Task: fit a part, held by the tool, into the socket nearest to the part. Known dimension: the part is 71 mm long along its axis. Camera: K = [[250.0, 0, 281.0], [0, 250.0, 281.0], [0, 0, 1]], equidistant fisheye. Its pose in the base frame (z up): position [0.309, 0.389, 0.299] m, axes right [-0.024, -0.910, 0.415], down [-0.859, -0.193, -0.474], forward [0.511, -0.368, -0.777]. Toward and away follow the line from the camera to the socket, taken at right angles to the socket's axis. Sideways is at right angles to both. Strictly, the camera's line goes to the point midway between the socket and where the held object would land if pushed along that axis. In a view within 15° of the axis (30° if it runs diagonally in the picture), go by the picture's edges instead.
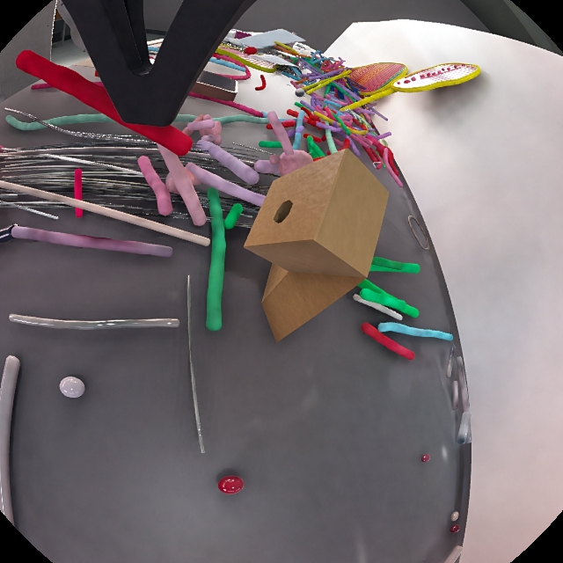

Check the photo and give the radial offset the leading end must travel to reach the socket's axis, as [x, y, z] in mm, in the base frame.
[-2.0, 0.2, -0.1]
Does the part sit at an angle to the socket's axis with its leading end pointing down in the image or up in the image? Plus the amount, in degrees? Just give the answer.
Down, 3°
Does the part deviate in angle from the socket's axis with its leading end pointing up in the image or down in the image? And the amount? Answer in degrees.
Down, 3°
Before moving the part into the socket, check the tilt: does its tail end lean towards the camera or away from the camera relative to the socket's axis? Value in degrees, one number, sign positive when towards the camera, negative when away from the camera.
+3
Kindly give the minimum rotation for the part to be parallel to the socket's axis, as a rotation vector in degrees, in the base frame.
[-4, 0, 0]
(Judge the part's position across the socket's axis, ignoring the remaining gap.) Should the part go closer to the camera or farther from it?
Closer
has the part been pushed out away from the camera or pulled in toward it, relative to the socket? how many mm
pushed out away from the camera, 2 mm
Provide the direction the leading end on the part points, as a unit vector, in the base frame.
[-0.07, -0.94, -0.34]
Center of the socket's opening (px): [282, 211]
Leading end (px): [190, 150]
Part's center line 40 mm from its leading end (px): [82, 86]
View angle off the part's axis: 89°
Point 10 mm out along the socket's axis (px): [257, 195]
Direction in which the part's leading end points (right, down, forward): [0.71, 0.40, 0.58]
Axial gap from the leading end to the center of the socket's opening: 34 mm
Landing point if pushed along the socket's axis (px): [283, 207]
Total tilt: 4°
